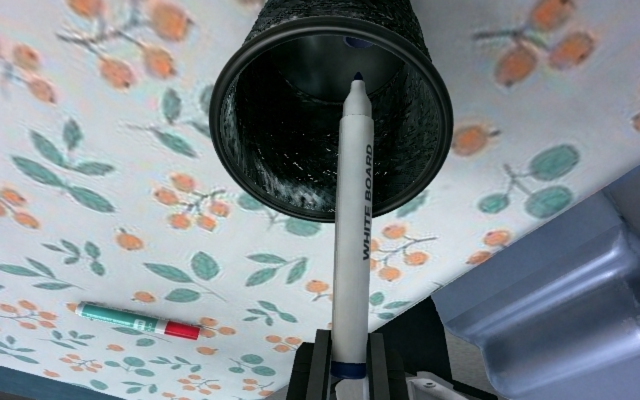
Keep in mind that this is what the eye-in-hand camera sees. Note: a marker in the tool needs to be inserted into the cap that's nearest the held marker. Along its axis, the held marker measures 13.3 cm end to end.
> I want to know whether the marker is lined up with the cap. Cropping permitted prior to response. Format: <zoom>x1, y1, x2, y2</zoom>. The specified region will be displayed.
<zoom>280, 10, 420, 150</zoom>
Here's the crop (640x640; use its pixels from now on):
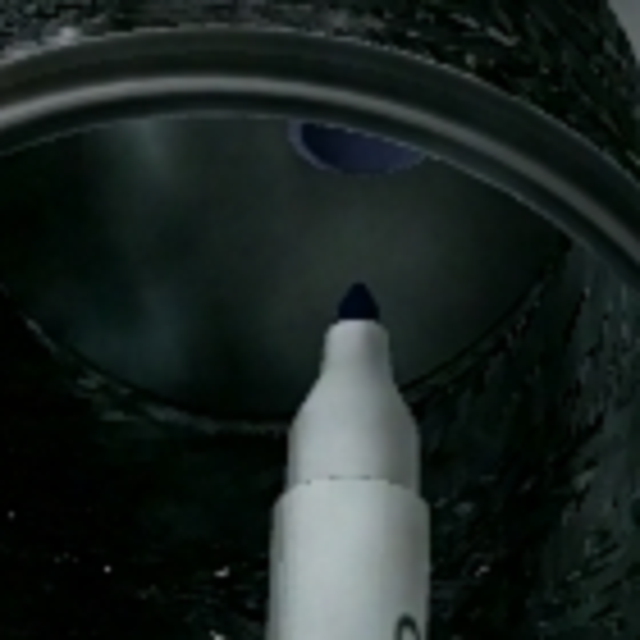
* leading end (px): (358, 287)
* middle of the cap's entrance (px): (365, 130)
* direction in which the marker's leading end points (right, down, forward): [0.06, -0.96, 0.28]
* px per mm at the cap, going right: 9.7

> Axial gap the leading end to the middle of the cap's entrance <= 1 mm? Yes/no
no
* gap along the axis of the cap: 16.4 mm
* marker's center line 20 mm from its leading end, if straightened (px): (352, 464)
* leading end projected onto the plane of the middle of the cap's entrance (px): (363, 147)

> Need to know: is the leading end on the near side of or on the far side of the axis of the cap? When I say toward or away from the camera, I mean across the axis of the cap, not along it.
far side

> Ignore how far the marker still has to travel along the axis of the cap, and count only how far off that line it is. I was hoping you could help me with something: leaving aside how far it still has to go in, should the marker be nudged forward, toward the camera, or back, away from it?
forward
